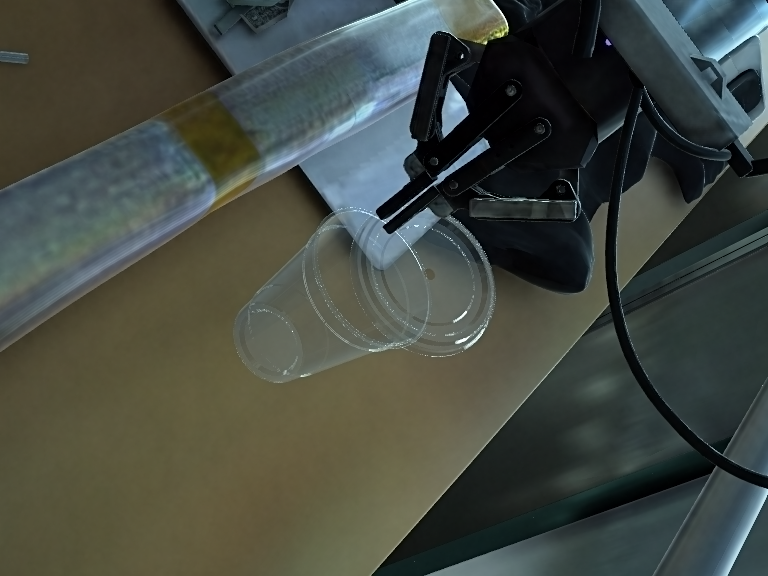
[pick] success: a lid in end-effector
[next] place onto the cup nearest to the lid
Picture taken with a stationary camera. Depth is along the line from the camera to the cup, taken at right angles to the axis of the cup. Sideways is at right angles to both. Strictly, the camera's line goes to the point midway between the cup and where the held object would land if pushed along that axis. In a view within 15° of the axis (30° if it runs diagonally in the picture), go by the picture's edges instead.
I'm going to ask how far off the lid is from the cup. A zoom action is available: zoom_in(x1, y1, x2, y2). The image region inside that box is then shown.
zoom_in(240, 130, 590, 480)
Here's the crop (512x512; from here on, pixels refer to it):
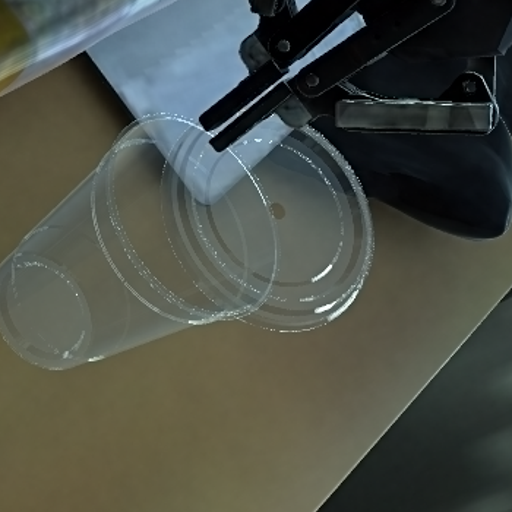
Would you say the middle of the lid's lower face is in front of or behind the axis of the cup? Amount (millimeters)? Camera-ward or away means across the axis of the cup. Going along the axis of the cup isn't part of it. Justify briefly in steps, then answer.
Leading end at [267, 218], cup at [197, 214]
Gap along the axis ≈ 25.5 mm
Pushed straight on, it lands at [225, 243]
Its miss has a component of 9.2 px away from the viewer
Scale that way ≈ 1.61 px/mm
Offset = 9.2 / 1.61 = 5.7 mm
=> 5.7 mm behind
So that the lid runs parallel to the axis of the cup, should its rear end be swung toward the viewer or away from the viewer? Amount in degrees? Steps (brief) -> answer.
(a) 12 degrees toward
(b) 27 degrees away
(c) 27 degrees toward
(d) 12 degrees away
Leading end at [267, 218]
10 mm back along its center line: [280, 208]
If it were straight, that would be at [284, 208]
The difference has a component of 3.4 px toward the viewer
At about 1.59 px/mm, that's 3.4 / 1.59 = 2.1 mm
Its rear end leans asin(2.1 / 10) = 12° that way, so its leading end points away from the viewer
=> d
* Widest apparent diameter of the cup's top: 225 px
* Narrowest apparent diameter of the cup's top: 147 px
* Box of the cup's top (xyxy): [107, 113, 280, 319]
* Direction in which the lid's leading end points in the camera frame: [-0.47, 0.37, 0.80]
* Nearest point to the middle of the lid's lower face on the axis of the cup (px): [238, 188]
